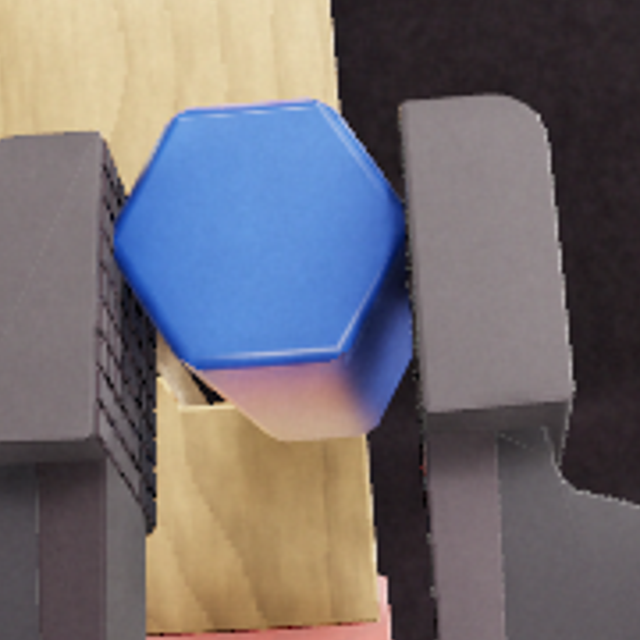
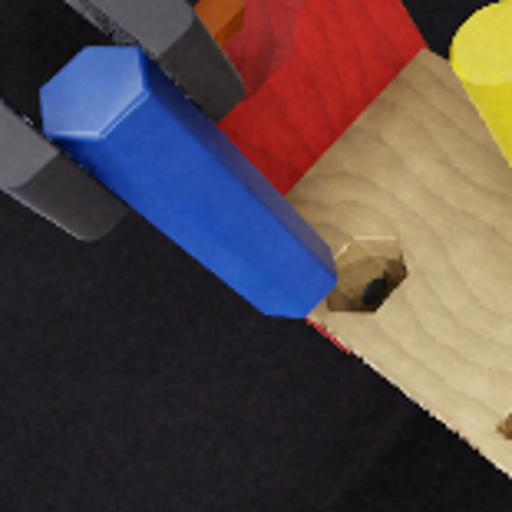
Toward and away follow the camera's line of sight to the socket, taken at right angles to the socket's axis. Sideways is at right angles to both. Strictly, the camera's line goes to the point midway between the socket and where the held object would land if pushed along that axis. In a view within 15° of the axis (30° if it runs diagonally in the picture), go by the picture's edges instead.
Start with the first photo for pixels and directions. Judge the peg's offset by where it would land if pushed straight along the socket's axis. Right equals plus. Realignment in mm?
-8.6 mm

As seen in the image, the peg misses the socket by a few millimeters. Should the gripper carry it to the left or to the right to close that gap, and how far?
To the left, 8.6 mm

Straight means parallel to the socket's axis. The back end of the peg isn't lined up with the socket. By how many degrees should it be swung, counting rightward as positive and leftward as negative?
+2°

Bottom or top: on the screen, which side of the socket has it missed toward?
bottom

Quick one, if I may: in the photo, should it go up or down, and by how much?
Up, 3.6 mm

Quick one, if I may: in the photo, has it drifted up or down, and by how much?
Down, 3.6 mm

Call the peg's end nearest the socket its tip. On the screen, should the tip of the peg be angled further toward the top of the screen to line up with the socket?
Yes
